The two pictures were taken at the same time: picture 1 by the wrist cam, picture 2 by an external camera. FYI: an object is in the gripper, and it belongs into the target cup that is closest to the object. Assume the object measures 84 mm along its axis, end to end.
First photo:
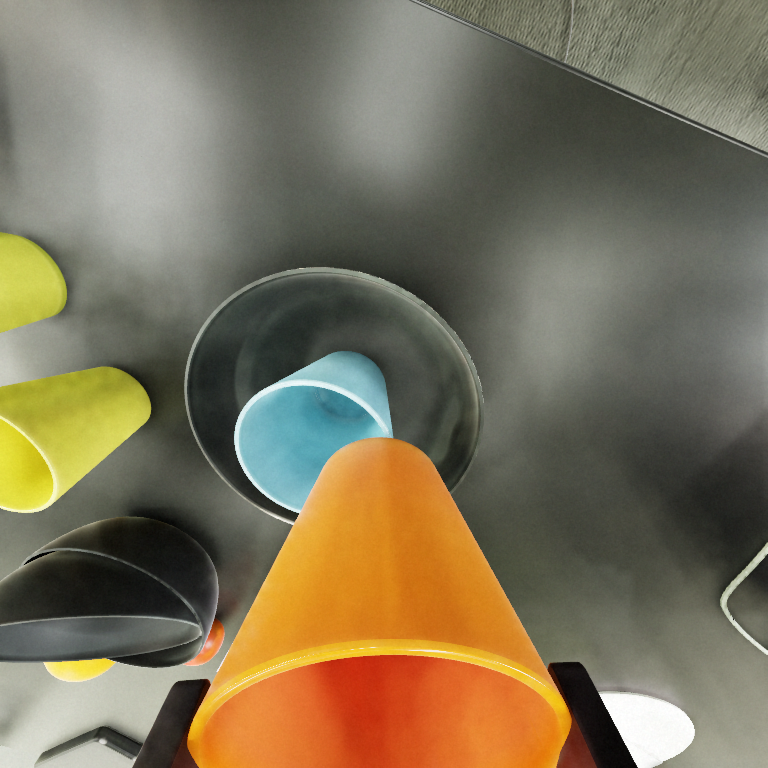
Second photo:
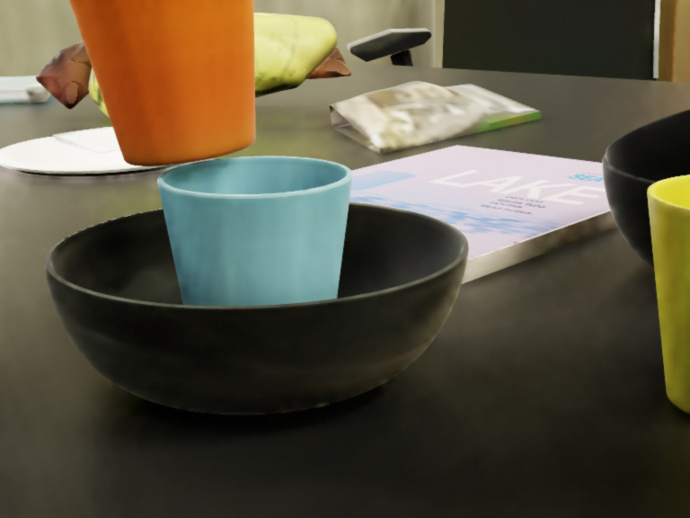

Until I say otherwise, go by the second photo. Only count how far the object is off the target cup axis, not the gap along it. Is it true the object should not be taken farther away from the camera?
Yes

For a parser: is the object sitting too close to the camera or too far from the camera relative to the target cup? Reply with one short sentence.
It is too far from the camera.

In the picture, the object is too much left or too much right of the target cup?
Too much left

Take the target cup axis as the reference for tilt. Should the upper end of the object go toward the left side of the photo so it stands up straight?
No
